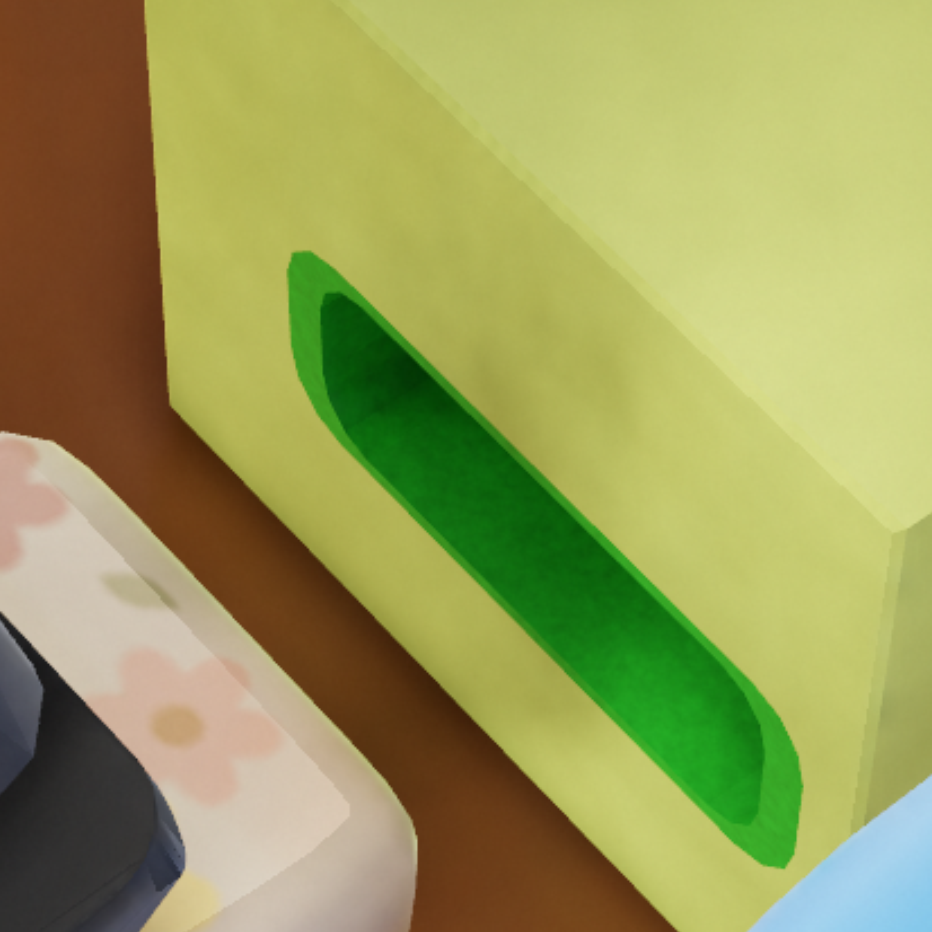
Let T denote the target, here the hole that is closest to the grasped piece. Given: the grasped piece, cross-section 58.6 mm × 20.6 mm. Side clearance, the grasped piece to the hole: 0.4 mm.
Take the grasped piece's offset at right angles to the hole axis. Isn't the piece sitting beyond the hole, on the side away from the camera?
No
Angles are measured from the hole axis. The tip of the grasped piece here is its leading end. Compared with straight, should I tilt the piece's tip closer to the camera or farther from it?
Closer to the camera.
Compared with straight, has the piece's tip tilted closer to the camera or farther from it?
Farther from the camera.
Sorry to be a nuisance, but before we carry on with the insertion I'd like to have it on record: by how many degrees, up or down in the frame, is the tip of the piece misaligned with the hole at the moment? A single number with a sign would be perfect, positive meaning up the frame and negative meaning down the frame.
-3°
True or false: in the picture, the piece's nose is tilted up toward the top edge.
False
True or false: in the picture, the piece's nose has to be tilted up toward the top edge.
True
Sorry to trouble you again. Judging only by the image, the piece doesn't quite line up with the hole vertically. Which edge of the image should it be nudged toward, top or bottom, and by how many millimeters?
Bottom, 5.4 mm
